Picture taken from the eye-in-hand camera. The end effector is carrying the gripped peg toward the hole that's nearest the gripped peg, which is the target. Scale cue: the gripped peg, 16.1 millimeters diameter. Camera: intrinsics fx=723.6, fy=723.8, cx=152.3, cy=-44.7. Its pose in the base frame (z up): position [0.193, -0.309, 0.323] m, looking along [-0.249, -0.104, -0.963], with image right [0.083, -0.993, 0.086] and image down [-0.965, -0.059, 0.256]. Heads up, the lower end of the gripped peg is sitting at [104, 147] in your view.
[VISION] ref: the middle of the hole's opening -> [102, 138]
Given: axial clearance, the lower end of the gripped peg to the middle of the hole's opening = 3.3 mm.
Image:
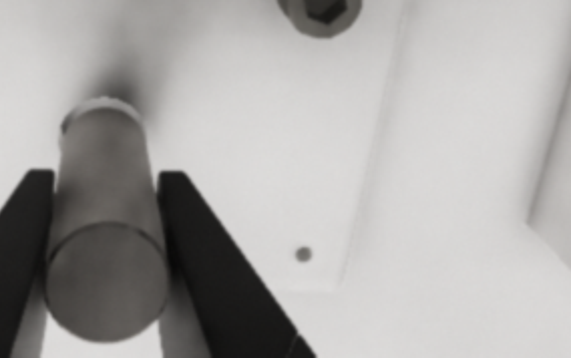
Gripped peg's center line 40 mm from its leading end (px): [106, 249]
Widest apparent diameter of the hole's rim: 88 px
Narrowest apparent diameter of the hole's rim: 79 px
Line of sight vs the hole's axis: 29.0°
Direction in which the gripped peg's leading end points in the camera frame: [-0.07, -0.09, 0.99]
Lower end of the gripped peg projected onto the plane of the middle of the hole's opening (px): [104, 138]

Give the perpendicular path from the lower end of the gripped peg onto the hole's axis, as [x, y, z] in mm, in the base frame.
[0.1, 0.2, 0.0]

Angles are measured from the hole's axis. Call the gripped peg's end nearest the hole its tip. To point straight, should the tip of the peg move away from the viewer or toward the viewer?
toward

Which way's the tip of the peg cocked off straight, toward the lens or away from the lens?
Away

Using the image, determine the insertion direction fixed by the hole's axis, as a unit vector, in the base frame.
[0.00, 0.00, -1.00]

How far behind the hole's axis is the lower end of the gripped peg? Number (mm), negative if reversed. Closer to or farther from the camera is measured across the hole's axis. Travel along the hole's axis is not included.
0.1
